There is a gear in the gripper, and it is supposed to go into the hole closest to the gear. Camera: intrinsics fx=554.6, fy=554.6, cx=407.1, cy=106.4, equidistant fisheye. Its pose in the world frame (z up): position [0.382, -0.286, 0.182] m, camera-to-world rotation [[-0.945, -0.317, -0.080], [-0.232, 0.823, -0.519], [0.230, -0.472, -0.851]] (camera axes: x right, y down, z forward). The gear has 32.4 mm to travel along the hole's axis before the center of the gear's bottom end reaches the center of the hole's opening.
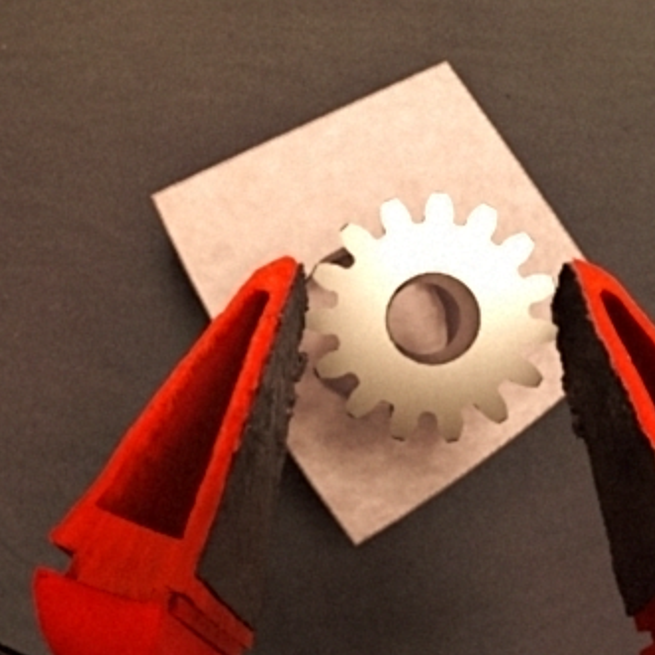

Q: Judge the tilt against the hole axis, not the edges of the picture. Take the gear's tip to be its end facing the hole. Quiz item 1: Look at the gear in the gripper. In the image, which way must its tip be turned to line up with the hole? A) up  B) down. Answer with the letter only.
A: B
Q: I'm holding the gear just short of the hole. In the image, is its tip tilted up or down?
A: Up
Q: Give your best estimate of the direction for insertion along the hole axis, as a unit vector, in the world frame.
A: [0.00, 0.00, -1.00]
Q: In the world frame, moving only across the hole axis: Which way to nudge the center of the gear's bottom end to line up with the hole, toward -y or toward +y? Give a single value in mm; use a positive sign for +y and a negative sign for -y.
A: -2
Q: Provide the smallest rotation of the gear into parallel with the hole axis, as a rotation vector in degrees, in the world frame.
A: [10, -9, 0]
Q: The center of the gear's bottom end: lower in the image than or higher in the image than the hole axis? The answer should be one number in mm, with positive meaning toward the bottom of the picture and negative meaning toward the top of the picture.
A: 3
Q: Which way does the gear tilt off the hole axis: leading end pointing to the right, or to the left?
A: right
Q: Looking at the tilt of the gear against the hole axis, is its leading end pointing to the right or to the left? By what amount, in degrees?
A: right, 11 deg
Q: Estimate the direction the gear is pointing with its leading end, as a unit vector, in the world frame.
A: [-0.16, -0.17, -0.97]
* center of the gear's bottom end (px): (424, 318)
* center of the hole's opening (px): (381, 321)
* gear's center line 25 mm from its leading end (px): (433, 318)
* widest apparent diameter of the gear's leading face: 202 px
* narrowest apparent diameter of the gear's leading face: 197 px
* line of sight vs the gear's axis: 3 deg
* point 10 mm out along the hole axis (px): (388, 316)
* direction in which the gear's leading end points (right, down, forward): [-0.03, 0.37, 0.93]
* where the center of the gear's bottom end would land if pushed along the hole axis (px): (392, 333)
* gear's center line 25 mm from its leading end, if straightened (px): (463, 299)
